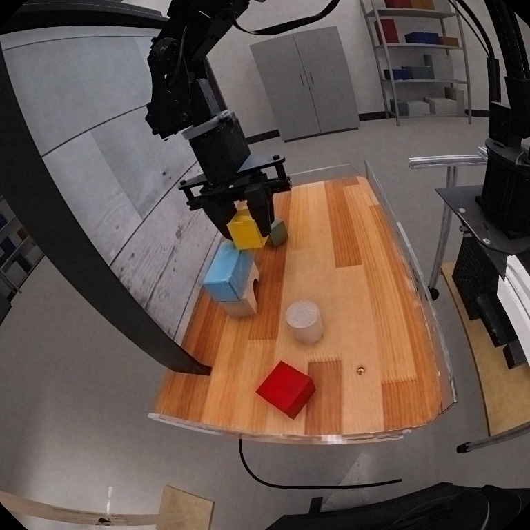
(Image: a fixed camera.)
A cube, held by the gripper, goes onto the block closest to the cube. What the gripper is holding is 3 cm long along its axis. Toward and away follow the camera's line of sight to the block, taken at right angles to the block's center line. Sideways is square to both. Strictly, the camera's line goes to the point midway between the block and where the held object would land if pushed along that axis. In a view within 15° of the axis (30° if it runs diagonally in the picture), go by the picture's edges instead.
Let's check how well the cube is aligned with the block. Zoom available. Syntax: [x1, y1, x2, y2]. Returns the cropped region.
[160, 140, 350, 330]
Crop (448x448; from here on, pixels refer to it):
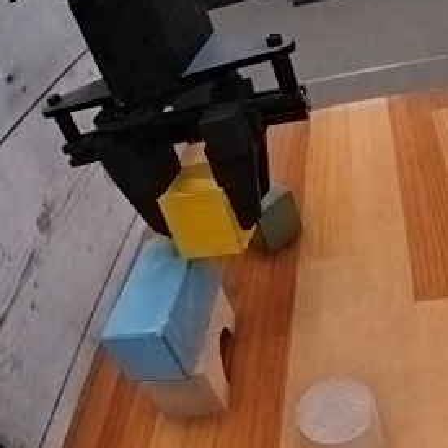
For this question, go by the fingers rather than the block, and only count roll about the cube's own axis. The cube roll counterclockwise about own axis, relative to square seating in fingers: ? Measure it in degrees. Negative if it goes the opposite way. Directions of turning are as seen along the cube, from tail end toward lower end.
0
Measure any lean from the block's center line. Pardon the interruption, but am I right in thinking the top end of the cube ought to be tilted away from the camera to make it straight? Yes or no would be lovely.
No
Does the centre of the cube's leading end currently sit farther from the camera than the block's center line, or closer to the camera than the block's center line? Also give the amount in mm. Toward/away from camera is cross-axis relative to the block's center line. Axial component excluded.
1.3 mm farther
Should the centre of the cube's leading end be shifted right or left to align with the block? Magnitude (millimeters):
34.1 mm left
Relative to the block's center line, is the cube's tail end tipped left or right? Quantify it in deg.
3 deg right
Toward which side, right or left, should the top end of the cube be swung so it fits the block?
left
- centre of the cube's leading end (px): (222, 237)
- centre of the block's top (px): (152, 281)
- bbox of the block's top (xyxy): [97, 231, 202, 338]
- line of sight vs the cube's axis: 61 deg
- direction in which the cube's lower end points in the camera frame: [0.28, 0.77, 0.58]
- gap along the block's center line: 3.4 mm
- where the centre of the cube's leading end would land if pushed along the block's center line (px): (224, 244)
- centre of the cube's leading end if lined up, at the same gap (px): (149, 275)
